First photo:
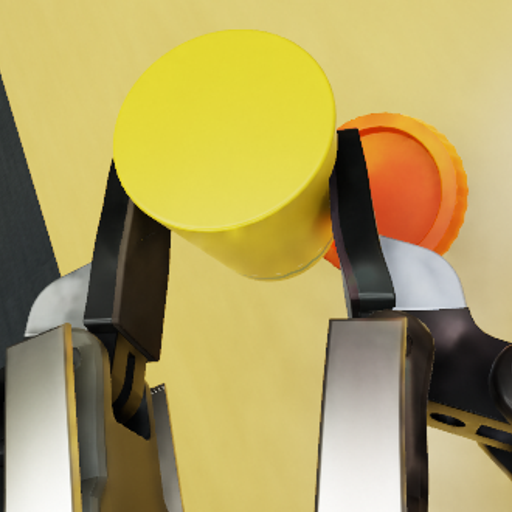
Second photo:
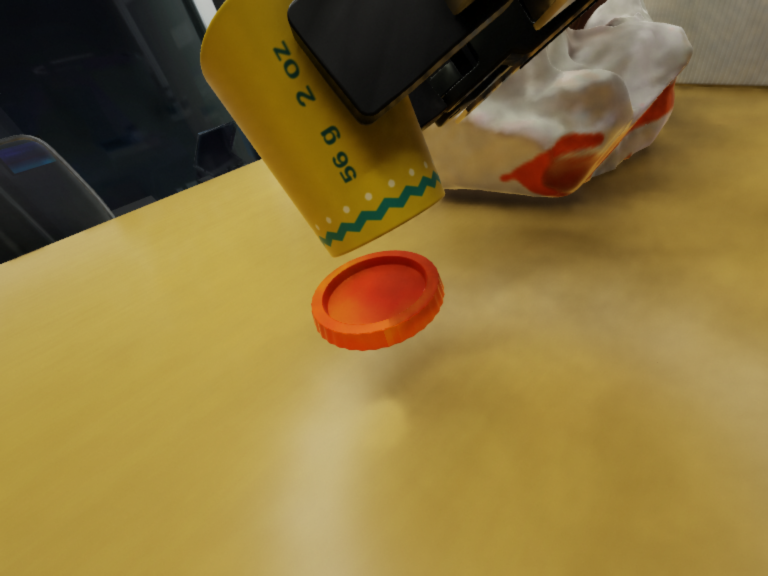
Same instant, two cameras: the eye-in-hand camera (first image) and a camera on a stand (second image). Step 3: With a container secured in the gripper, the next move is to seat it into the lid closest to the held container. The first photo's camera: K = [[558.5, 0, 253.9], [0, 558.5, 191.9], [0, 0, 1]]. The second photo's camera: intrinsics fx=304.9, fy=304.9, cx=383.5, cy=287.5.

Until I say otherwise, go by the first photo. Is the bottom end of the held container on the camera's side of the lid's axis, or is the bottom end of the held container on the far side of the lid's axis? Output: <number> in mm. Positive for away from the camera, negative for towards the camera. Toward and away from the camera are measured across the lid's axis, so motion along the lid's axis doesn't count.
11.4
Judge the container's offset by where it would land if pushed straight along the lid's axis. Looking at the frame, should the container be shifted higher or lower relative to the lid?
Higher
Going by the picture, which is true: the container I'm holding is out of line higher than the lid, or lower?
lower
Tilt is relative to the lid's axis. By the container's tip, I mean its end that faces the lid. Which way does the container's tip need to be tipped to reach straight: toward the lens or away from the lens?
Toward the lens, by 17°.
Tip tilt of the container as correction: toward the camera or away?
As correction, the tip should be tilted 17° toward the camera.
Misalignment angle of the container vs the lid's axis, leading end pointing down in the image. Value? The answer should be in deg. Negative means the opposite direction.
19
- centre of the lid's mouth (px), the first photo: (371, 193)
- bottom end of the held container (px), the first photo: (272, 216)
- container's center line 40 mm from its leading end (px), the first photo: (232, 144)
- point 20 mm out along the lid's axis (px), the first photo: (339, 181)
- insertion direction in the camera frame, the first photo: [0.58, 0.16, 0.80]
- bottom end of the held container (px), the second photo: (387, 226)
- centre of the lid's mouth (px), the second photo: (373, 285)
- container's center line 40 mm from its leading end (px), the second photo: (308, 78)
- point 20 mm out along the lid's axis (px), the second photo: (357, 238)
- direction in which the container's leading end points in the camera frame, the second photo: [0.48, 0.84, 0.24]
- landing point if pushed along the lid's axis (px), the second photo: (407, 303)
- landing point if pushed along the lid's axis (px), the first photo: (324, 228)
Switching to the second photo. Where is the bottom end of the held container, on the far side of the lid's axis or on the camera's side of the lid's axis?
camera's side
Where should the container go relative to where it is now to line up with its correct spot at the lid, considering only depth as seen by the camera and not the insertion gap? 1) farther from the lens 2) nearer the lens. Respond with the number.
1
